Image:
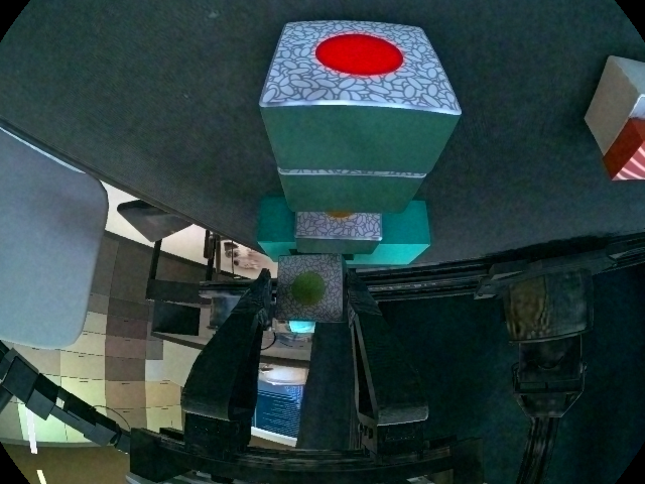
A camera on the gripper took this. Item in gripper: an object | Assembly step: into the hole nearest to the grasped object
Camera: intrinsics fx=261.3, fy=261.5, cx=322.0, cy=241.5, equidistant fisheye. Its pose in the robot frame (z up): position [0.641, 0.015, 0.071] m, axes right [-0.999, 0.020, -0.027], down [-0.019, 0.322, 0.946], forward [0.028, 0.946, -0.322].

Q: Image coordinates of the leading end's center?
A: x=313, y=258
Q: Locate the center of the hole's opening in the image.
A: x=323, y=255
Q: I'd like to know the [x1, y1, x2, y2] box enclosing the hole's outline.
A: [288, 248, 357, 260]
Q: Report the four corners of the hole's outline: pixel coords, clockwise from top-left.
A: x=288, y=248, x=357, y=249, x=353, y=260, x=293, y=259
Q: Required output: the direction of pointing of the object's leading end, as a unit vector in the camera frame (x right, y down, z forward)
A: [0.02, -0.95, 0.31]
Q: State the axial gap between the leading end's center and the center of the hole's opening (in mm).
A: 4 mm
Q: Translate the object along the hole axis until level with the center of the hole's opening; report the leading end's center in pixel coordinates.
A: x=313, y=252
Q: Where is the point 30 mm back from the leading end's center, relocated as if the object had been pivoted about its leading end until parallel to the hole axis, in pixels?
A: x=311, y=309
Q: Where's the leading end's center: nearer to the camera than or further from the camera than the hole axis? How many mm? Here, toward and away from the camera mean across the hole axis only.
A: Hard to tell from this view: somewhere between 11 mm nearer and 2 mm nearer. A closer look or another angle would help.
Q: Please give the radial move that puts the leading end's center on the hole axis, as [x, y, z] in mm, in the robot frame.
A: [-5.4, 4.6, 0.0]
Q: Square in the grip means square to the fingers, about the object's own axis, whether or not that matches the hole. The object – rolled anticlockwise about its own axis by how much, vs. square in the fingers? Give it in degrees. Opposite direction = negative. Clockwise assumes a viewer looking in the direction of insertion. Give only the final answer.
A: 13.1
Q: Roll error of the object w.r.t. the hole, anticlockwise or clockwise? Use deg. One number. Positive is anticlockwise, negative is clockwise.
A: 10.6
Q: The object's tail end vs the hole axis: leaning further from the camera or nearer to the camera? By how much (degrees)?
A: Further, 0.6 degrees
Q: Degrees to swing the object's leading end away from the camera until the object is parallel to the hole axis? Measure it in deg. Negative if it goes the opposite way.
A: 0.6
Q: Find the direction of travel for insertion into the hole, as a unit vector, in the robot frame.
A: [0.00, 0.00, -1.00]
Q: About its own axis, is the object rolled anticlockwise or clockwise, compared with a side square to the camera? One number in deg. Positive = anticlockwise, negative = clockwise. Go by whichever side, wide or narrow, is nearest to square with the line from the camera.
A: 14.1
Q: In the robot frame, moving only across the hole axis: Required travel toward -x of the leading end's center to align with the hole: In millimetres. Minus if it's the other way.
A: 5
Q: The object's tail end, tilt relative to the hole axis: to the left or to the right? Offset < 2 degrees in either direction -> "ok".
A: ok
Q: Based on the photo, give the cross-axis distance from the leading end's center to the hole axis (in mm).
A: 7 mm
